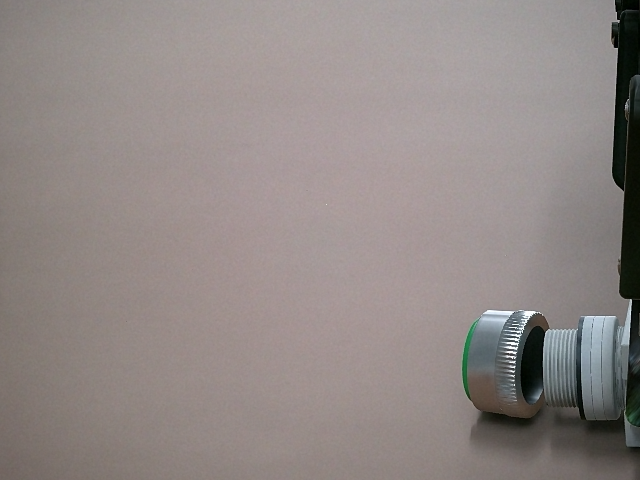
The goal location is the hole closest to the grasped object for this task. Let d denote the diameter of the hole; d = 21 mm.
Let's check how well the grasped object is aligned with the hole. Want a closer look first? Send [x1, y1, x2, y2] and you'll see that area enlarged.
[460, 290, 630, 460]
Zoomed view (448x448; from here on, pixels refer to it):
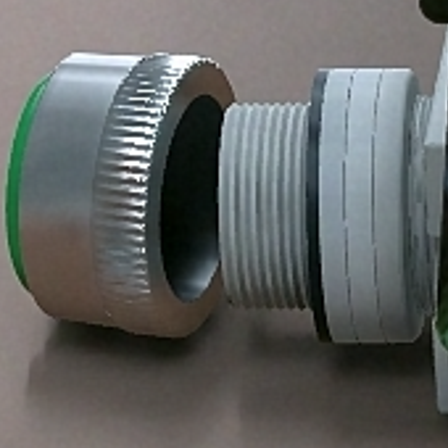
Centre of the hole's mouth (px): (196, 198)
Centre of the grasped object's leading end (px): (231, 206)
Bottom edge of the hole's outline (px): (186, 303)
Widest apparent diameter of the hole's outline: 209 px
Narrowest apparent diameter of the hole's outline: 71 px
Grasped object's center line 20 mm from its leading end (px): (429, 205)
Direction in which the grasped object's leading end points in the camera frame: [-0.98, 0.02, 0.22]
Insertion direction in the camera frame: [-0.90, -0.07, 0.42]
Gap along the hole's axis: 4.4 mm
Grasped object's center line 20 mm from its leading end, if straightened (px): (420, 226)
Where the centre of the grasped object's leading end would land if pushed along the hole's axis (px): (190, 202)
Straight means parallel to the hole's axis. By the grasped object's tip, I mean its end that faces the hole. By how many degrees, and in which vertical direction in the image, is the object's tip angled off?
6° down
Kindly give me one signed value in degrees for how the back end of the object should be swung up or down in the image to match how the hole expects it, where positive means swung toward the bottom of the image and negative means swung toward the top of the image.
+6°
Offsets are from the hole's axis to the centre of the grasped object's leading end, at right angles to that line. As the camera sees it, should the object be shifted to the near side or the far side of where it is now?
the far side
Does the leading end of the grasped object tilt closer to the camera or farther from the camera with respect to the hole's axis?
Closer
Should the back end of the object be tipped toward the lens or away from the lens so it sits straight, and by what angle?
Toward the lens, 12°
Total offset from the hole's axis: 1.8 mm
